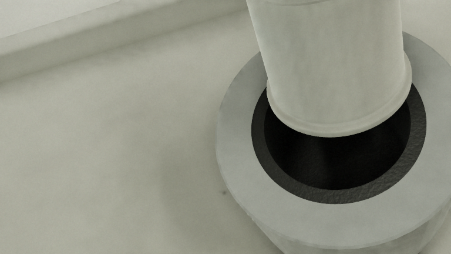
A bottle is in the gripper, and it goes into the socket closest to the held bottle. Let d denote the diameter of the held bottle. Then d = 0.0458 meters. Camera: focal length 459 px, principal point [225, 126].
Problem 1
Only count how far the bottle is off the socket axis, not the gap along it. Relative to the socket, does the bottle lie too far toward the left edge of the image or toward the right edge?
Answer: It lies too far toward the right edge.
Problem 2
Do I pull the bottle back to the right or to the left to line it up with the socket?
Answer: left
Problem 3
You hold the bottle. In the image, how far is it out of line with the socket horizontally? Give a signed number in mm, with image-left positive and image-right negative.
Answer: -2.9 mm
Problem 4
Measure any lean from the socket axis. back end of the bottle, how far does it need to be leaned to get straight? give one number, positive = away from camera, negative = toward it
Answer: -12°
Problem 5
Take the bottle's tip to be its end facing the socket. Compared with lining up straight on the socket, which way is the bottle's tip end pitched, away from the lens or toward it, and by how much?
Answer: Toward the lens, 12°
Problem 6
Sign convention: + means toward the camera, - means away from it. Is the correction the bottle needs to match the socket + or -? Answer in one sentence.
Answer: The correction is +.
